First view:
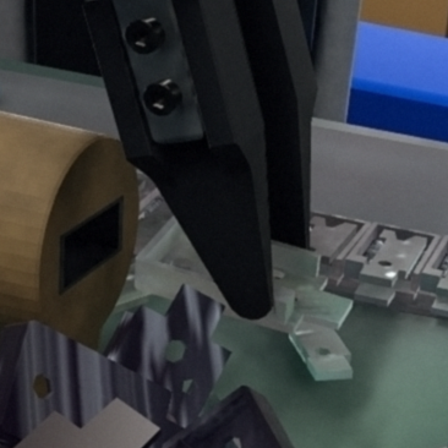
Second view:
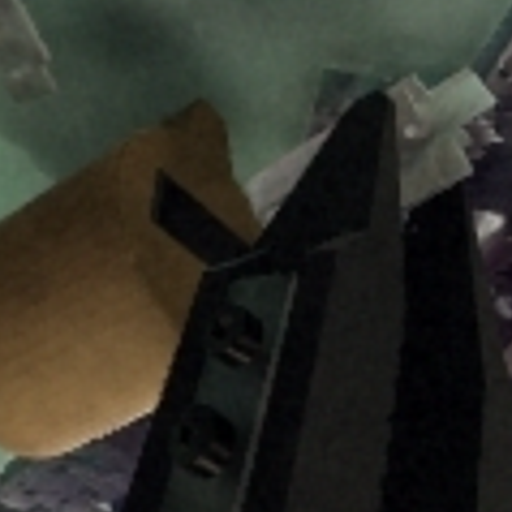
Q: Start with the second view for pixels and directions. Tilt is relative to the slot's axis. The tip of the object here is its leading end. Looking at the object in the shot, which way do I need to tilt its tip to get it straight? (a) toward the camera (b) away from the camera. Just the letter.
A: b
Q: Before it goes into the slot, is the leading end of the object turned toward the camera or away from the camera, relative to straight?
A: toward
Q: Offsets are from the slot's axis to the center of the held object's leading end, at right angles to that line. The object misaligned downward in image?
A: Yes
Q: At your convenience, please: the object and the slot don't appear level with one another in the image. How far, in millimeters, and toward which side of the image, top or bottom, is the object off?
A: Toward the bottom, 4.2 mm
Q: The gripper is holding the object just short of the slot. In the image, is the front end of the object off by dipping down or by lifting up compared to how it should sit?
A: down
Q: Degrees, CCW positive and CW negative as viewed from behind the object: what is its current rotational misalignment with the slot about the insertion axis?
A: 10°
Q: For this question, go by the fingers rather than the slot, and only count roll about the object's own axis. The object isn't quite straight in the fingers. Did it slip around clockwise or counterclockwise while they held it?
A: It slipped around counterclockwise, 10 degrees.
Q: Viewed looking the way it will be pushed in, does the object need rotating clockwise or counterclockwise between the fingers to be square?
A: clockwise
